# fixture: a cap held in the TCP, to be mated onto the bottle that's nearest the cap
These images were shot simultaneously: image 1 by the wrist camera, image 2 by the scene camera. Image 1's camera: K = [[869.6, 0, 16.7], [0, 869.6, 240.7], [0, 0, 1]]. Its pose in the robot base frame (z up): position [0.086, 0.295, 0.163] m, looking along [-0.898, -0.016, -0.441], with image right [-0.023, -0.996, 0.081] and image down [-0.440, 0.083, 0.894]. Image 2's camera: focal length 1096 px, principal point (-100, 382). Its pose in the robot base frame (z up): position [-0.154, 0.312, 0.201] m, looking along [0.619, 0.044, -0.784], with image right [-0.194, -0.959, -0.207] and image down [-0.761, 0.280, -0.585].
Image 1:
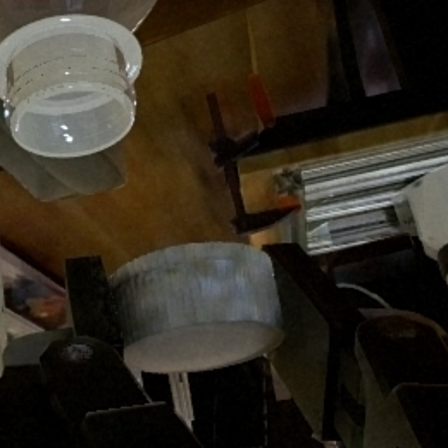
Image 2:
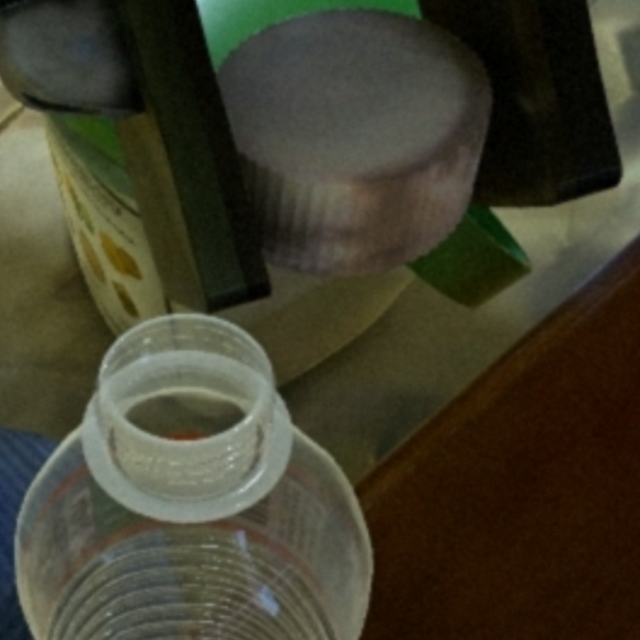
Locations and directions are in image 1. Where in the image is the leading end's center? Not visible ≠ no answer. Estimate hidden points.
(187, 275)

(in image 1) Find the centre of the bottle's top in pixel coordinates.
(72, 125)

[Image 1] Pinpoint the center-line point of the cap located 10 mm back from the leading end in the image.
(196, 325)

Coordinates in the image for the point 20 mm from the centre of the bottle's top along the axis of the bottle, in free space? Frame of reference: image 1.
(84, 212)

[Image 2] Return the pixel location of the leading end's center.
(331, 184)

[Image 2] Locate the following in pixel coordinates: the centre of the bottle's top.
(184, 378)

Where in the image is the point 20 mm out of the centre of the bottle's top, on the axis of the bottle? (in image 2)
(183, 289)

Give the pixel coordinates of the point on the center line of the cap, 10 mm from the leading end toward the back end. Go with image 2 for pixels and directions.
(341, 121)

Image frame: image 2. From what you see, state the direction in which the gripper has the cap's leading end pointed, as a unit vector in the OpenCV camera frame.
[0.21, 0.57, 0.79]

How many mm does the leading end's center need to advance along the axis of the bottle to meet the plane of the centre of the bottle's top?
34 mm

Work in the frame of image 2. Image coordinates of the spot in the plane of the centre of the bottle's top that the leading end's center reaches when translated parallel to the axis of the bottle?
(308, 354)

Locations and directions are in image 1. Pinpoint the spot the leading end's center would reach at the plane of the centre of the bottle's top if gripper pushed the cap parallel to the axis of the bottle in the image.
(159, 123)

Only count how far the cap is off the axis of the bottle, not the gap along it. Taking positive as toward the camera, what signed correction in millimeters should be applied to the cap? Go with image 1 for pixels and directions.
+5 mm

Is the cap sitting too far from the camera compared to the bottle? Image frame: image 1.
Yes

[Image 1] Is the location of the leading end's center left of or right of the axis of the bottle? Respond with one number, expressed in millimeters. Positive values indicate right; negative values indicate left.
17

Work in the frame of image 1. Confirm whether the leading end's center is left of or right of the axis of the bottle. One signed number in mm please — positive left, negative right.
-17

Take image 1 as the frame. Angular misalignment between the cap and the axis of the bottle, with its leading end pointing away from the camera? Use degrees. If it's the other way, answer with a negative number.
-1

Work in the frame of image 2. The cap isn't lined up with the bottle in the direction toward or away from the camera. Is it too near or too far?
Too far

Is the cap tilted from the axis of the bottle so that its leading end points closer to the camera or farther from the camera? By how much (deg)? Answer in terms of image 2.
Farther, 1 degree
